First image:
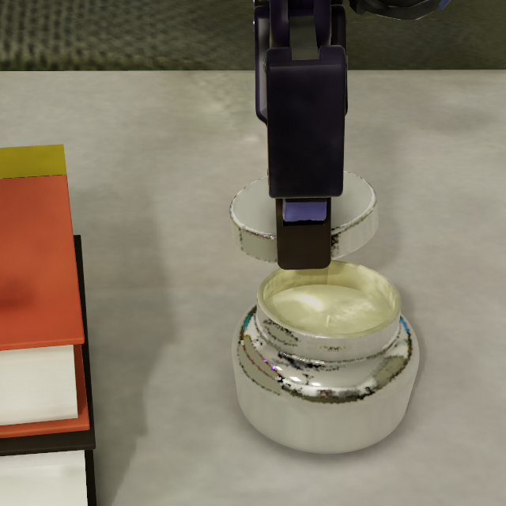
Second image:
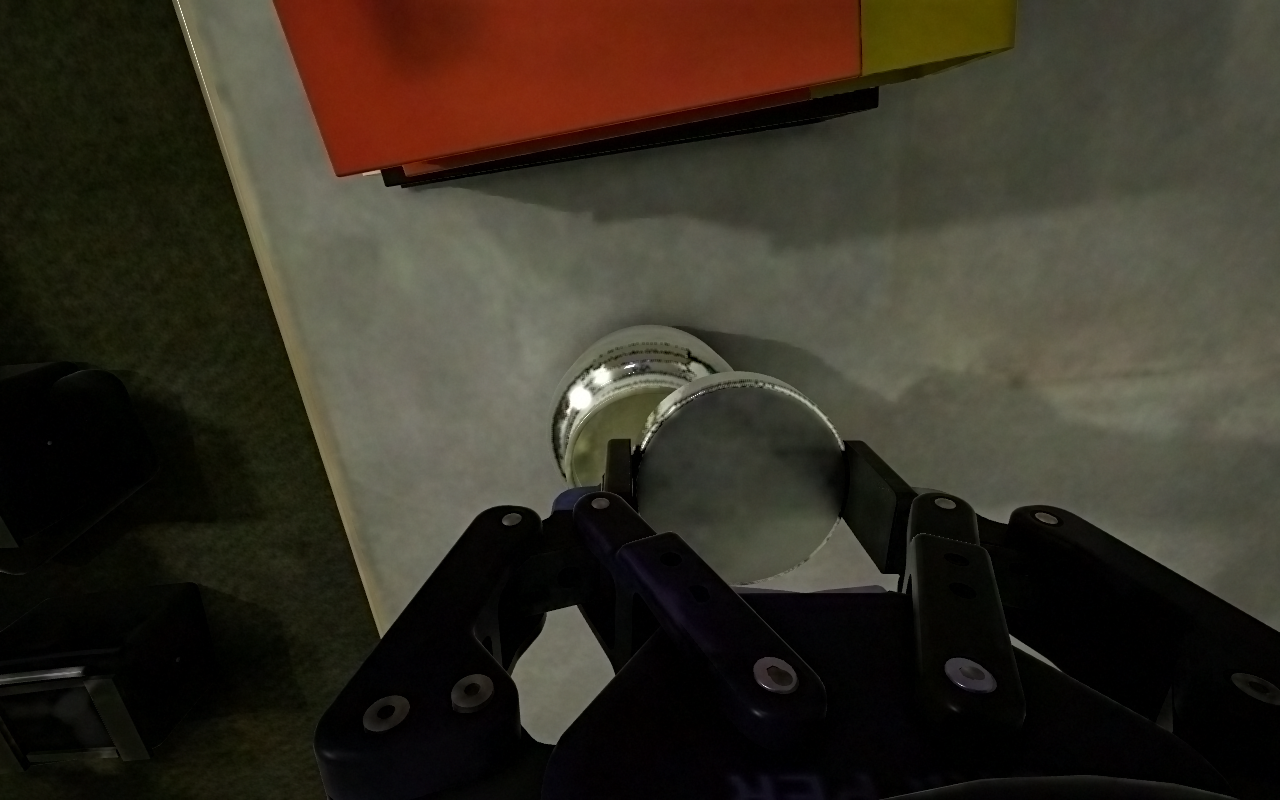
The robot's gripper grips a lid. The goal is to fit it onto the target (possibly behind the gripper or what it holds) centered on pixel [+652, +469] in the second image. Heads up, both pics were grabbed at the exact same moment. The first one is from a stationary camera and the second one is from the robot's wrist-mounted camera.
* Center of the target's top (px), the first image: (329, 295)
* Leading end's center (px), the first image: (305, 227)
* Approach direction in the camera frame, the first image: [-0.03, 0.86, 0.51]
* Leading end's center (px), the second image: (732, 472)
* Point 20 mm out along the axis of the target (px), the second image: (654, 501)
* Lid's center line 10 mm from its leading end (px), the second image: (739, 484)
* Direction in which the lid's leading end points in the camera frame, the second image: [-0.02, -0.24, 0.97]
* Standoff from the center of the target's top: 19.6 mm
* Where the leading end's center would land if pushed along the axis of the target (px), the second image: (723, 443)
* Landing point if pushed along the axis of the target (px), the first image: (302, 265)
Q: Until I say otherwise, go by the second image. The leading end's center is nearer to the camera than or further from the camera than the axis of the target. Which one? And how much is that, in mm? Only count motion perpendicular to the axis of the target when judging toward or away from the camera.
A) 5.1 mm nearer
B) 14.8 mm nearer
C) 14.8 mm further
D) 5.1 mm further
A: A
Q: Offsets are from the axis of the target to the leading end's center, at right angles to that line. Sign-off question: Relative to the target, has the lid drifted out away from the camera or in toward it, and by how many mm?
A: In toward the camera, 5.1 mm
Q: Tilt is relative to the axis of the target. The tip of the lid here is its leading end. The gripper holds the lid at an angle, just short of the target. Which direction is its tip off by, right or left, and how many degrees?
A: Left, 2.2 degrees
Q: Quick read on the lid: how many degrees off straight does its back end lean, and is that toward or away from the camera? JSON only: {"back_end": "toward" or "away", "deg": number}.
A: {"back_end": "toward", "deg": 8.2}
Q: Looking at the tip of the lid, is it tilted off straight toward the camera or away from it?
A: Away
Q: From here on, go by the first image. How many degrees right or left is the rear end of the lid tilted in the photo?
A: 8.5° left.
